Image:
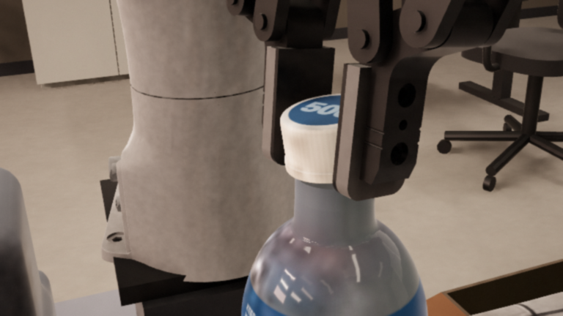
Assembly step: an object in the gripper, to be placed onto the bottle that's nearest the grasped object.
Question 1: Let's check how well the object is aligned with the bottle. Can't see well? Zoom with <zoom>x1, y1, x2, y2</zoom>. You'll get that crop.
<zoom>270, 80, 420, 230</zoom>
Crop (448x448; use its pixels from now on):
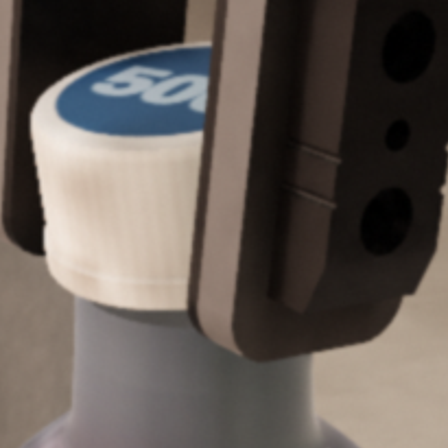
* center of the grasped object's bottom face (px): (195, 242)
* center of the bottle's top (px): (193, 276)
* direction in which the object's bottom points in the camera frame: [0.15, 0.90, 0.40]
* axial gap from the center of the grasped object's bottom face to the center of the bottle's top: 3.7 mm
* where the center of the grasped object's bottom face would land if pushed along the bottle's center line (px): (195, 274)
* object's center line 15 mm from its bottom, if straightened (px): (197, 106)
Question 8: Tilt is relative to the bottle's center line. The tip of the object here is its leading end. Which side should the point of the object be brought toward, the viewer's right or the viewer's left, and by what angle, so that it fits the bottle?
The viewer's left, 7°
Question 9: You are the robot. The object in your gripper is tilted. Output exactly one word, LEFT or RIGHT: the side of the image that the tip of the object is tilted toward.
RIGHT
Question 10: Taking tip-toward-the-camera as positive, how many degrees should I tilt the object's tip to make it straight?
2 degrees
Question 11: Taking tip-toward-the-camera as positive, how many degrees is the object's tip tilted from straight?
-2 degrees
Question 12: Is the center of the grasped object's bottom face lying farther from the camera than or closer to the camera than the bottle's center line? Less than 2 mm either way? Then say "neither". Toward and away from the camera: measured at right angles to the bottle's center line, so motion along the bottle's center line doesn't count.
neither
